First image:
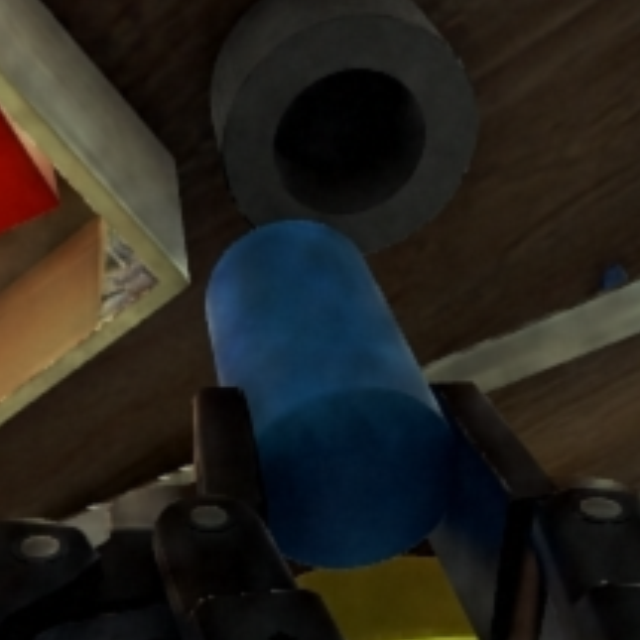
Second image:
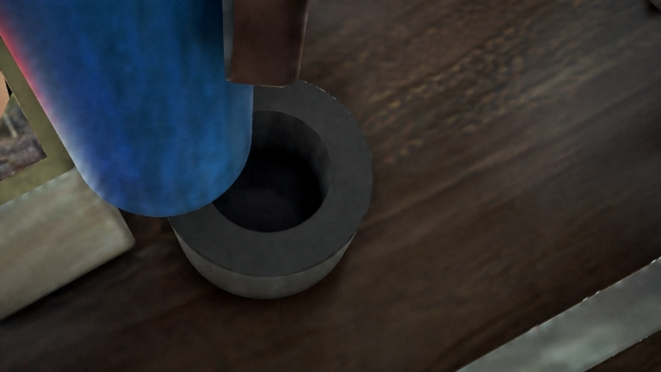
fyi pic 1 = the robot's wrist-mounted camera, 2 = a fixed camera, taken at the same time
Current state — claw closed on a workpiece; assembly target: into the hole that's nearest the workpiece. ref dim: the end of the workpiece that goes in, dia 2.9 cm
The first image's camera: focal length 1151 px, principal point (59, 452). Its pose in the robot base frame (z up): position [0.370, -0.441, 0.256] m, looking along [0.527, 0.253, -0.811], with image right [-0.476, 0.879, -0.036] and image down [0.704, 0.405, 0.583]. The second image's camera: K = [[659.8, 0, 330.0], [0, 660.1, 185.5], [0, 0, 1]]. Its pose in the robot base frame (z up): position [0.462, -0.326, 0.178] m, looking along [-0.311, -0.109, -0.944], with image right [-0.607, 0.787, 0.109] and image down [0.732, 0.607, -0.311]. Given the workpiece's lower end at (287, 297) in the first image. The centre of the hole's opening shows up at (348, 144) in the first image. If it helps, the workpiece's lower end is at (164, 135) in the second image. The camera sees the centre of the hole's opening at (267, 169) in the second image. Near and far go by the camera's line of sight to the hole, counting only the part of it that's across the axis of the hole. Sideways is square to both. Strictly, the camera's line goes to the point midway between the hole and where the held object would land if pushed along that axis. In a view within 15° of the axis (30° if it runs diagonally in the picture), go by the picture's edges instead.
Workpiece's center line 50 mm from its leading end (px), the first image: (336, 445)
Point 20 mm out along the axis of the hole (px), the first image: (367, 184)
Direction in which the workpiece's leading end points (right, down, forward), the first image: [0.03, -0.53, 0.85]
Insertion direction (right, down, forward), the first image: [0.04, -0.58, 0.81]
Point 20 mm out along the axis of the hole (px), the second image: (269, 137)
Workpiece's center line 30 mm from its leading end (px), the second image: (137, 29)
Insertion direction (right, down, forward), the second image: [-0.11, 0.31, 0.94]
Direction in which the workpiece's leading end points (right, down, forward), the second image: [-0.12, 0.37, 0.92]
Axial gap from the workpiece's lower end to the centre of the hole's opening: 41.6 mm
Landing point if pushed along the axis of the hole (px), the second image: (187, 206)
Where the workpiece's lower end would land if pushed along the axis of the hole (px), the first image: (262, 201)
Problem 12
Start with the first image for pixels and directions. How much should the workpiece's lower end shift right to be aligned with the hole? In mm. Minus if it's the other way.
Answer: 19.6
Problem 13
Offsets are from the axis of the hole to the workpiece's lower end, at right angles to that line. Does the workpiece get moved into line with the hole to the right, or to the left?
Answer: right
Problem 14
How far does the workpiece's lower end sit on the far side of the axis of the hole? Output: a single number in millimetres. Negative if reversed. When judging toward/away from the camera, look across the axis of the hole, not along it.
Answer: 4.4
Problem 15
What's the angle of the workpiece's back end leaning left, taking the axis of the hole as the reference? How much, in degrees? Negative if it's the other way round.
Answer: -2
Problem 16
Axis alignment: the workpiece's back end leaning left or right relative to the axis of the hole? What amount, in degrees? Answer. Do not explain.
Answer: Right, 2°
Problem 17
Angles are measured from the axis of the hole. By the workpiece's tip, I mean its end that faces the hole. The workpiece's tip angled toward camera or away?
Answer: away
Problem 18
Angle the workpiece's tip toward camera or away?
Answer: toward
